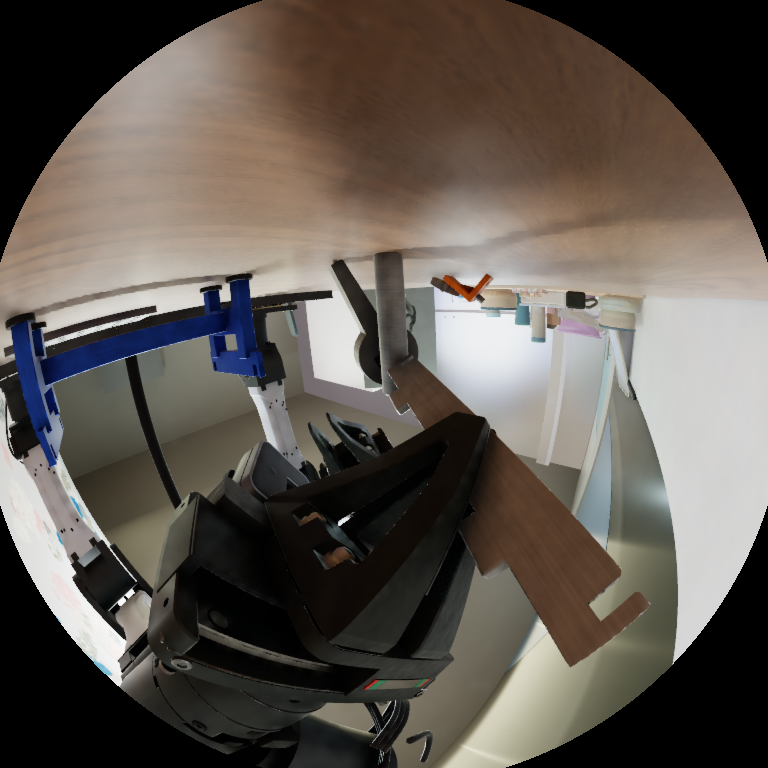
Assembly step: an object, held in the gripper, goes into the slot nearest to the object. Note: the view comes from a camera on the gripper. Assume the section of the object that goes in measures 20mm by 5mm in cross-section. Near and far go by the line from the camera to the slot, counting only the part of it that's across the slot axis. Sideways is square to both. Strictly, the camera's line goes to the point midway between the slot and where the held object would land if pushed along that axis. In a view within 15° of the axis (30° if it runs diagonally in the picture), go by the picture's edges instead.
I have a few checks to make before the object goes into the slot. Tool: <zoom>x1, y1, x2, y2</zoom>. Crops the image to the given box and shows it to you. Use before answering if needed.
<zoom>350, 320, 460, 430</zoom>
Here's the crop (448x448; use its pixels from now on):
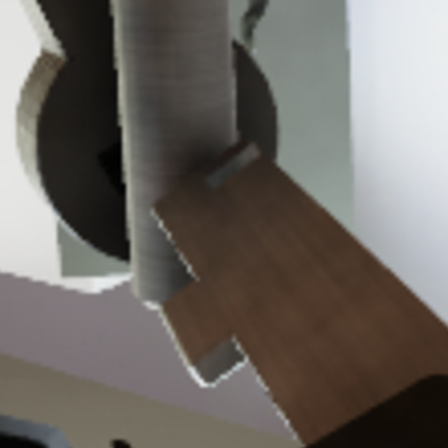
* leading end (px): (205, 181)
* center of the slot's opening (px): (161, 142)
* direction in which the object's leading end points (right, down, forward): [-0.19, -0.35, 0.92]
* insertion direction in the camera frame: [-0.27, -0.27, 0.92]
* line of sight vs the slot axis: 20°
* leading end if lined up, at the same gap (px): (210, 171)
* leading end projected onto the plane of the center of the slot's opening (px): (157, 151)
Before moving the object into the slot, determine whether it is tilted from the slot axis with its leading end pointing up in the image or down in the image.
up
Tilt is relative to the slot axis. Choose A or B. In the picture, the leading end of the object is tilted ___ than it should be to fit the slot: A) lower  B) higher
B
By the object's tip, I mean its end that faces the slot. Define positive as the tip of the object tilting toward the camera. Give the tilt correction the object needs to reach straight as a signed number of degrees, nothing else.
2
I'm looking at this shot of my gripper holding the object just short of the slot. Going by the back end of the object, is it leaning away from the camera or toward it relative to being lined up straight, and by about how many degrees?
Toward the camera, 2°
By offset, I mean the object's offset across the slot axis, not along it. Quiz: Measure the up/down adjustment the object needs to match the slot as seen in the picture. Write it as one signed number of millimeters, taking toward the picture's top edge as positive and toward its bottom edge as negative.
+1.9 mm
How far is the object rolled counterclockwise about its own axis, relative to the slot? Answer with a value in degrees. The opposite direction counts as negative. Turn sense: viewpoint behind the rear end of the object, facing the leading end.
7
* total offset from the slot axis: 1.9 mm
